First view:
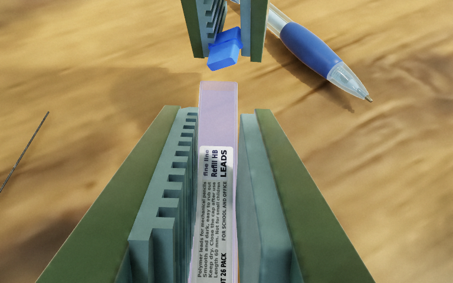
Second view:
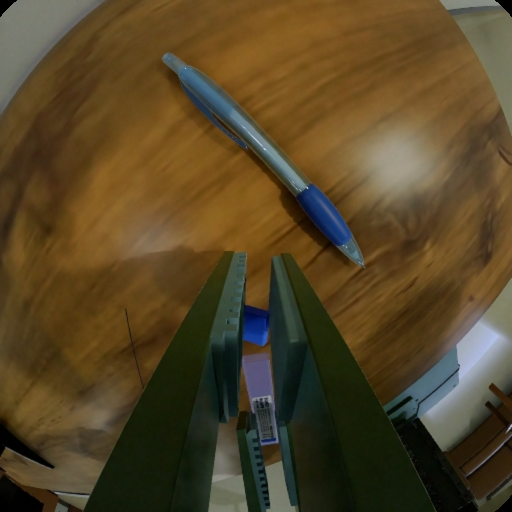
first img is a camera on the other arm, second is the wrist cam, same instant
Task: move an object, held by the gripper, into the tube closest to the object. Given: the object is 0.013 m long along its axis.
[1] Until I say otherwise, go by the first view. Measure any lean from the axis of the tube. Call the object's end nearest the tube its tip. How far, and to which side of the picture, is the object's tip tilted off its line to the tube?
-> 8° to the left
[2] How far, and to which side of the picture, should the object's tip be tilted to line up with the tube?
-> 8° to the right
